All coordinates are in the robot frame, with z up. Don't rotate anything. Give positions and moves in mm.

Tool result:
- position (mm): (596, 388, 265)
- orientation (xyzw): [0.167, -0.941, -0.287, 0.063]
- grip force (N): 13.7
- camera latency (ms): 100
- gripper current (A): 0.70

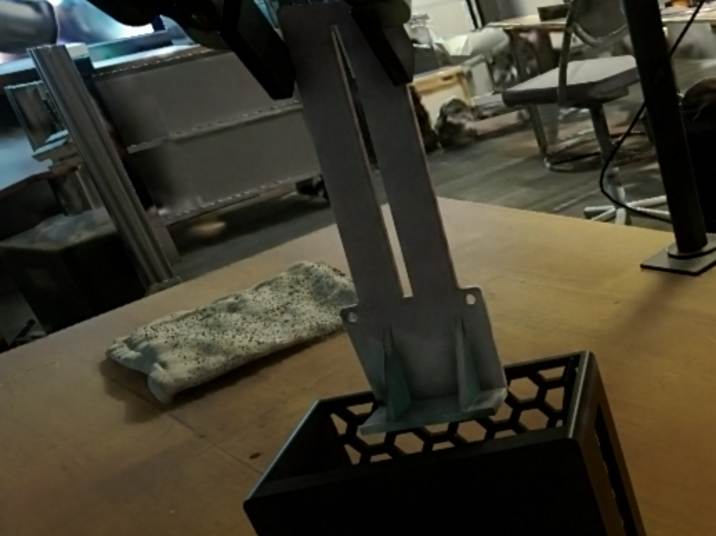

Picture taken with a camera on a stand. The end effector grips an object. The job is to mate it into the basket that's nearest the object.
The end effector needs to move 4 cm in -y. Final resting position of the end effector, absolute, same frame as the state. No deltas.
(596, 348, 265)
